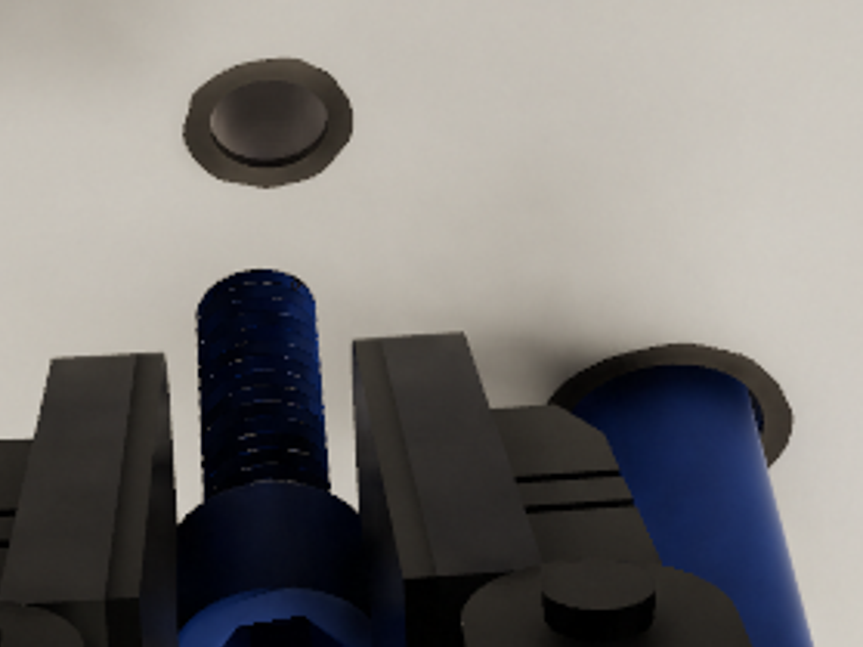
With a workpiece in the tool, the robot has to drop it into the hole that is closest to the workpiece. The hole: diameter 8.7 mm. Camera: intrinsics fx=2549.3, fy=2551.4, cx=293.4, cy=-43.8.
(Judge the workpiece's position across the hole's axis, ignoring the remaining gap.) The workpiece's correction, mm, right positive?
2 mm

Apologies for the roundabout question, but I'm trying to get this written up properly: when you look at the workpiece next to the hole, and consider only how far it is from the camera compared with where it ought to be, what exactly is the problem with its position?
It's too close to the camera

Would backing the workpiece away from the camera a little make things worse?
No
